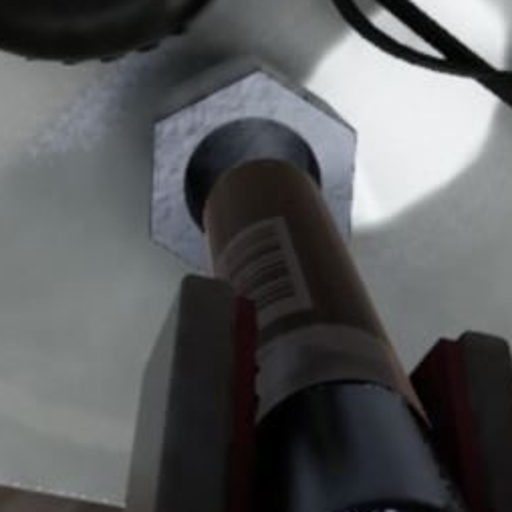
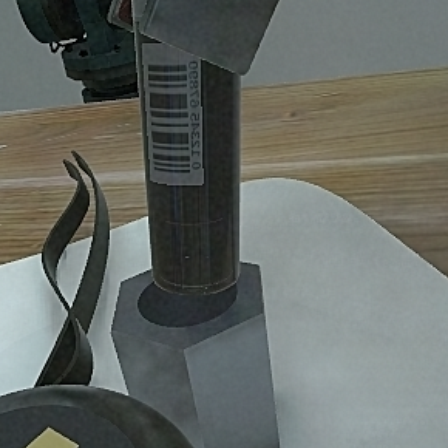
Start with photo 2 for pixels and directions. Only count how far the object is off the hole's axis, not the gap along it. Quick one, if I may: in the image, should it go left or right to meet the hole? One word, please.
left

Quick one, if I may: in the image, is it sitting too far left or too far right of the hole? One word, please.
right

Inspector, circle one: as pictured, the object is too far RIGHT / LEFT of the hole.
Right

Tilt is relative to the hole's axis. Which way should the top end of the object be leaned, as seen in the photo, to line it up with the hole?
Left

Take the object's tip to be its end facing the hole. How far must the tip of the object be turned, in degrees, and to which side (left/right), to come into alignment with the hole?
8 degrees, right

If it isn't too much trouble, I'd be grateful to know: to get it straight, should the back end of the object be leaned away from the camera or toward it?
Toward

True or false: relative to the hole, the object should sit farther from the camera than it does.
False

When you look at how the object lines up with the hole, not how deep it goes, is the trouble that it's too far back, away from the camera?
Yes
